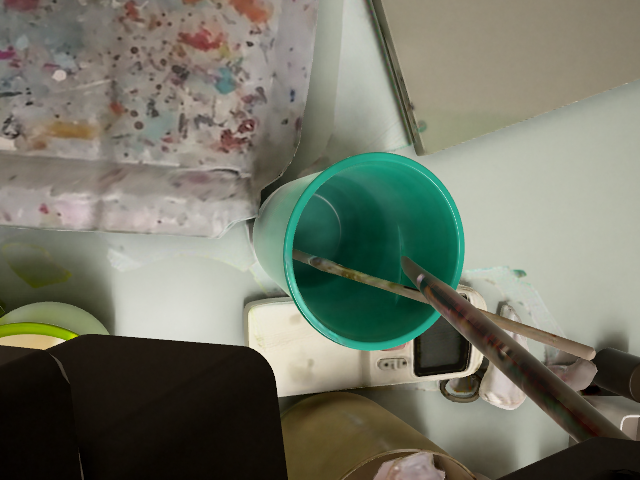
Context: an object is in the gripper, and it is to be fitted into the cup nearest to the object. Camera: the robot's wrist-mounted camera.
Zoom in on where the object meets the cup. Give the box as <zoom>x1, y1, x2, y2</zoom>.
<zoom>160, 70, 520, 430</zoom>
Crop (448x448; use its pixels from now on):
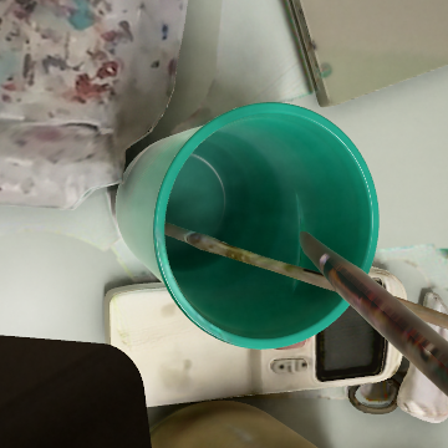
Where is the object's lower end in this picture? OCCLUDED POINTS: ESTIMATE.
(301, 238)
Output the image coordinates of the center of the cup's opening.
(270, 227)
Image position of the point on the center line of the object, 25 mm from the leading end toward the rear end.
(318, 254)
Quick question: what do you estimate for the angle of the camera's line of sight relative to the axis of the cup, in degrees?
22
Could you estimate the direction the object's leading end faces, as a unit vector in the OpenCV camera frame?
[-0.09, -0.16, 0.98]
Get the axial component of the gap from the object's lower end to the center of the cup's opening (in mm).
17.8
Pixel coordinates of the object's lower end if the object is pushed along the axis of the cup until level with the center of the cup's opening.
(281, 233)
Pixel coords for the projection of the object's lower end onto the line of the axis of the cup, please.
(290, 231)
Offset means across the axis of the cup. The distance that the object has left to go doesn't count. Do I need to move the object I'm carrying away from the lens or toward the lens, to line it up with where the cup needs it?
I need to move it toward the lens.
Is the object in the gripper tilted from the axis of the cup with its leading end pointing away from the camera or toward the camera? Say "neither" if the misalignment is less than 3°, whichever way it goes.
away
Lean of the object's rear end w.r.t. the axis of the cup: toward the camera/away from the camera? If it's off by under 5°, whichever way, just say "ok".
toward
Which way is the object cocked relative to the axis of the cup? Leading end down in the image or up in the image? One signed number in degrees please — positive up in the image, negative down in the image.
7
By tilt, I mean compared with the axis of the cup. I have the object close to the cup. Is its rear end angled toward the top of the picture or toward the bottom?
Bottom
